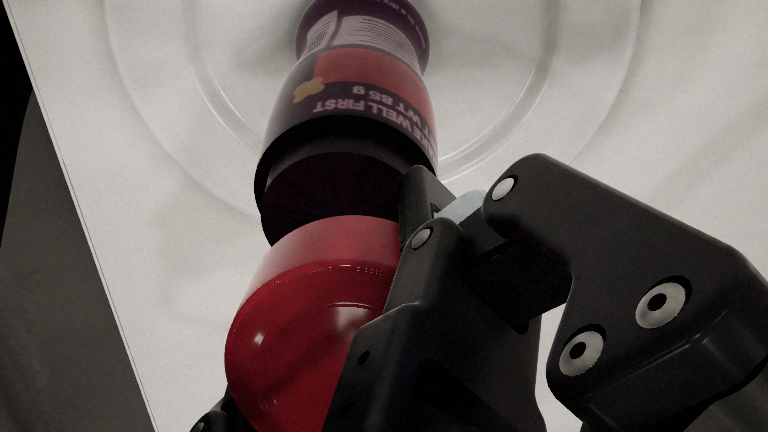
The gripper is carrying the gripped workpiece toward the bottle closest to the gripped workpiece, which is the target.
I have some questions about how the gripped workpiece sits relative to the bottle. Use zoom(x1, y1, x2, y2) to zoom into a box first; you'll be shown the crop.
zoom(160, 72, 520, 432)
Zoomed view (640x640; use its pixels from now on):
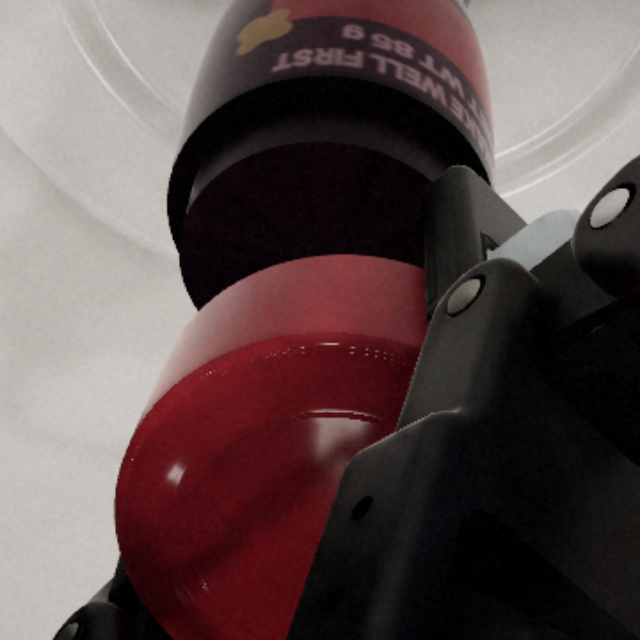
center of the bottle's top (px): (326, 266)
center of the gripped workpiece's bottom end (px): (351, 434)
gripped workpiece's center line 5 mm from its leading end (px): (348, 456)
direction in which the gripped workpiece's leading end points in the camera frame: [0.04, -0.41, 0.91]
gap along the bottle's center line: 31 mm
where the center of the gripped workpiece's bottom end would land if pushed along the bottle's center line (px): (362, 280)
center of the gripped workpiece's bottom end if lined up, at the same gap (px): (309, 419)
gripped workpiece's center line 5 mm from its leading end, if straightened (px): (349, 463)
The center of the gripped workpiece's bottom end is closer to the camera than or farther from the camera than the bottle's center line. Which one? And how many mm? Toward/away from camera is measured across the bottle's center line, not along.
2 mm farther
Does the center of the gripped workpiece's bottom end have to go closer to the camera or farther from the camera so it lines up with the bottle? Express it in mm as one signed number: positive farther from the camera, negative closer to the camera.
-2
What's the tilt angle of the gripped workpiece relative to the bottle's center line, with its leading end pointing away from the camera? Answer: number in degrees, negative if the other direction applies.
13
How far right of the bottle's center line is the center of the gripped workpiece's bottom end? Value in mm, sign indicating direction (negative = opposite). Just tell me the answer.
5
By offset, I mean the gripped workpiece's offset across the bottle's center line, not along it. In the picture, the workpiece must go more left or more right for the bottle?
More left
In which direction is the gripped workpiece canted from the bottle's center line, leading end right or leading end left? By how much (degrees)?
2° right
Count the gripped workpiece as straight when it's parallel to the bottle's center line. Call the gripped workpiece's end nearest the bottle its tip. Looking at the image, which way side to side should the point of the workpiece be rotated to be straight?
Left
